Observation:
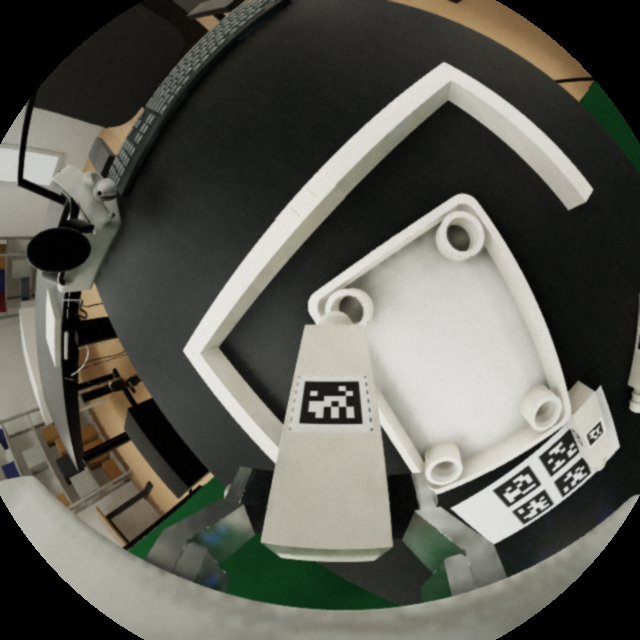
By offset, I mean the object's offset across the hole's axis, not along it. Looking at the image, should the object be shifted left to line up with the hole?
No
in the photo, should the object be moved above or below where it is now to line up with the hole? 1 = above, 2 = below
1
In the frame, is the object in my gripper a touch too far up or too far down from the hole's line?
down
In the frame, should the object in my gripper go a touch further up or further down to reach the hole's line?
up
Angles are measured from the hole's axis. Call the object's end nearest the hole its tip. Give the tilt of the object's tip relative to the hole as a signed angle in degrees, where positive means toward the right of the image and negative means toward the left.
-14°
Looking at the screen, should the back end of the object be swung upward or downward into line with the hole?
upward
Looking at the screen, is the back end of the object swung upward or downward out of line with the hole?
downward
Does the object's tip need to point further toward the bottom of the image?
Yes
